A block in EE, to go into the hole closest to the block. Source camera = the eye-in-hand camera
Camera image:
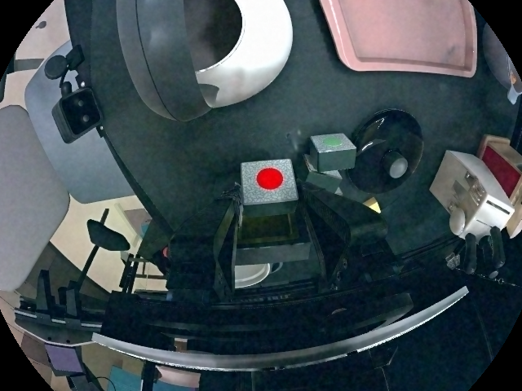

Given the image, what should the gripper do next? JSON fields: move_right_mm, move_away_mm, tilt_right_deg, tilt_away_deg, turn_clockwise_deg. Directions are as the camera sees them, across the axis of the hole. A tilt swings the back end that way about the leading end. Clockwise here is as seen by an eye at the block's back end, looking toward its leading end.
{"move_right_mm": -4.5, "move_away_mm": -11.1, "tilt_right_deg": -4, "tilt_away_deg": 19, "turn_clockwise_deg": 2}

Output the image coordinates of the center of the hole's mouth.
[264, 218]

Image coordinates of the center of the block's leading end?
[268, 195]

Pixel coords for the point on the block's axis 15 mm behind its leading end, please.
[268, 184]

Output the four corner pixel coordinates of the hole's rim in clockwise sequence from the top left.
[240, 204], [286, 199], [293, 234], [238, 239]

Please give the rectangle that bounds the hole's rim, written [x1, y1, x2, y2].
[238, 199, 293, 239]

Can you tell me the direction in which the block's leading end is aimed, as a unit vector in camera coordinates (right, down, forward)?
[0.01, 0.53, 0.85]

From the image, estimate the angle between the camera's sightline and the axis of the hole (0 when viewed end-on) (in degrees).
44

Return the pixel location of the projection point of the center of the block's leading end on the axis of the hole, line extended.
[263, 205]

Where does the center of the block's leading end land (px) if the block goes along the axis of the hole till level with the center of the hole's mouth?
[269, 208]
